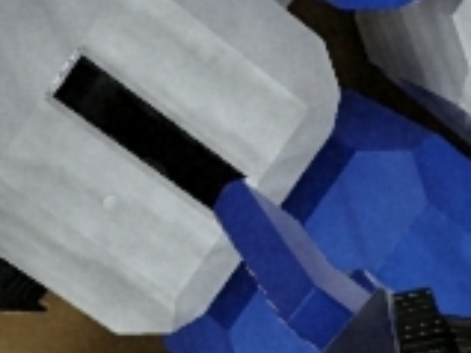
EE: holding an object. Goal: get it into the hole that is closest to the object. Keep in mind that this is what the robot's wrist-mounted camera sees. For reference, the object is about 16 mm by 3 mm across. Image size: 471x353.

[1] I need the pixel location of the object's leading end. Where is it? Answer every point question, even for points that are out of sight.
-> (304, 246)
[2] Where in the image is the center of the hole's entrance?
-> (154, 138)
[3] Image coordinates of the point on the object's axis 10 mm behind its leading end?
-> (344, 301)
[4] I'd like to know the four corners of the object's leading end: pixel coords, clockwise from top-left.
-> (228, 171), (395, 295), (375, 318), (209, 196)
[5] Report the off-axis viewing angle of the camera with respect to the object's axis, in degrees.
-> 25°
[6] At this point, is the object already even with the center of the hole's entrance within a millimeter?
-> no
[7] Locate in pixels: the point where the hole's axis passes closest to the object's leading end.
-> (290, 231)
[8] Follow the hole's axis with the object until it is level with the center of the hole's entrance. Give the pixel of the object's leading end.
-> (167, 152)
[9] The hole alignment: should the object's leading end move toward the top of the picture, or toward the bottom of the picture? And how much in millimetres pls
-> up, 1.2 mm
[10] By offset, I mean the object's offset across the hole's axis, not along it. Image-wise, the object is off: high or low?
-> Low
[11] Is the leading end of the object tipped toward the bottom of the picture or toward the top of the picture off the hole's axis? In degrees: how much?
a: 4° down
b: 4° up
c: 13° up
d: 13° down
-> b
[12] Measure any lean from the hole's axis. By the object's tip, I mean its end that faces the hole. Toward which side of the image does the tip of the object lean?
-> Right
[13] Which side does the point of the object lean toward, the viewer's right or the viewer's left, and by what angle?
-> The viewer's right, 8°
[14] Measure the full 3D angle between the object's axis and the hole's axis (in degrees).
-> 9°
